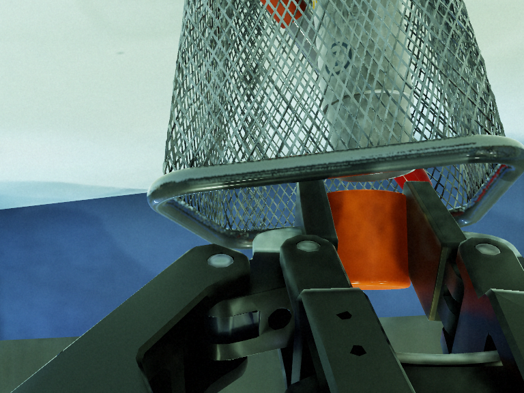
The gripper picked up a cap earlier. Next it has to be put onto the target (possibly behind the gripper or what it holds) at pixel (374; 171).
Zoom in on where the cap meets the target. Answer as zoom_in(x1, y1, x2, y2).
zoom_in(240, 120, 470, 350)
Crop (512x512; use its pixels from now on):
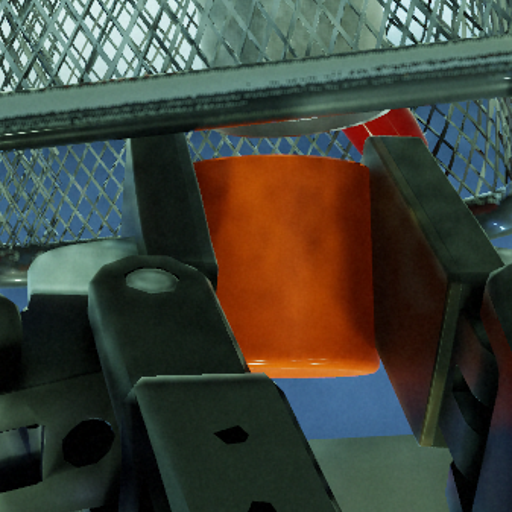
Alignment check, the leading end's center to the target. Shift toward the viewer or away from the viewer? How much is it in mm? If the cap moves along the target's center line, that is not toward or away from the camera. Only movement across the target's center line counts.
toward, 1.9 mm
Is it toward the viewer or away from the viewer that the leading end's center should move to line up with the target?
toward
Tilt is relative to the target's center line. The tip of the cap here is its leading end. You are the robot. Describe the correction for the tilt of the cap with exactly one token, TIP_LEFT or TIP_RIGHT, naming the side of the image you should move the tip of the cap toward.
TIP_LEFT
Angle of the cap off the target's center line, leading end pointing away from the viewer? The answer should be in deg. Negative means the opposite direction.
-1
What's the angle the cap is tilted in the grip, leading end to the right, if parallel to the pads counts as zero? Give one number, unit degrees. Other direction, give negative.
0
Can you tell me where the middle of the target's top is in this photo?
(299,115)
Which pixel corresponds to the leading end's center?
(266,176)
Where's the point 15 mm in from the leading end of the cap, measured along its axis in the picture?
(268,292)
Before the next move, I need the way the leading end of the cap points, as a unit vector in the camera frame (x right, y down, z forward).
[0.01, -0.98, 0.20]
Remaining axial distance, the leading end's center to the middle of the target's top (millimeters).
7.1 mm
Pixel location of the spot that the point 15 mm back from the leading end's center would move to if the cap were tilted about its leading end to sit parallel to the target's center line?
(278,291)
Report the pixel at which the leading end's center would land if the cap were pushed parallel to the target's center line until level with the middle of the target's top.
(260,123)
